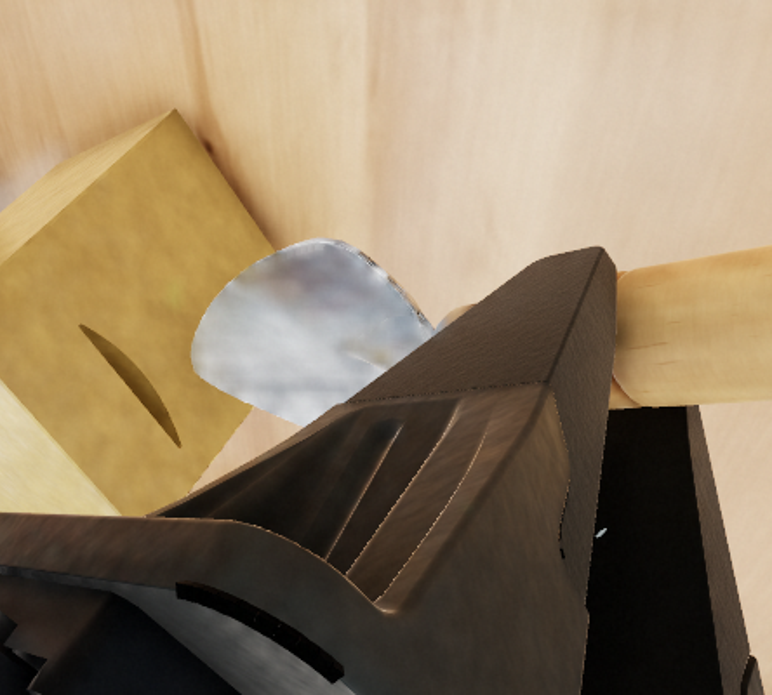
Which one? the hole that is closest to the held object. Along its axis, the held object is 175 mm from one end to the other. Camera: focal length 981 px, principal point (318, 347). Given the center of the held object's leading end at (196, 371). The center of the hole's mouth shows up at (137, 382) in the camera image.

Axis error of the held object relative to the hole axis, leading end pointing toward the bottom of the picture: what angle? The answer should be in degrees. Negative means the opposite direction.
-1
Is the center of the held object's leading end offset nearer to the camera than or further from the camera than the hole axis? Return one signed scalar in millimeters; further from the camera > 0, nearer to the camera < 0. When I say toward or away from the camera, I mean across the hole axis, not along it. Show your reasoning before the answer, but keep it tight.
Leading end at (196, 371), hole at (137, 382)
Gap along the axis ≈ 32.3 mm
Pushed straight in, it lands at (111, 384)
Its miss has a component of 26.2 px nearer to the camera
Scale that way ≈ 3.67 px/mm
Offset = 26.2 / 3.67 = 7.1 mm
Answer: -7.1
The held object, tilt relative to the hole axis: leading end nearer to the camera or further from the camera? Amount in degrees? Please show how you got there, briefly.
Leading end at (196, 371)
50 mm back along its center line: (352, 353)
If it were straight, that would be at (375, 345)
The difference has a component of 22.4 px nearer to the camera
At about 4.03 px/mm, that's 22.4 / 4.03 = 5.6 mm
Its rear end leans asin(5.6 / 50) = 6° that way, so its leading end points further from the camera
Answer: 6° further
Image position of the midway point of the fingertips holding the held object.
(628, 313)
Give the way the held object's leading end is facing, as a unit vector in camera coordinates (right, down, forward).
[-0.62, 0.08, 0.78]
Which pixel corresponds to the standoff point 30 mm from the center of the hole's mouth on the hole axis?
(217, 370)
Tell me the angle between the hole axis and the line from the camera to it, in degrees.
34
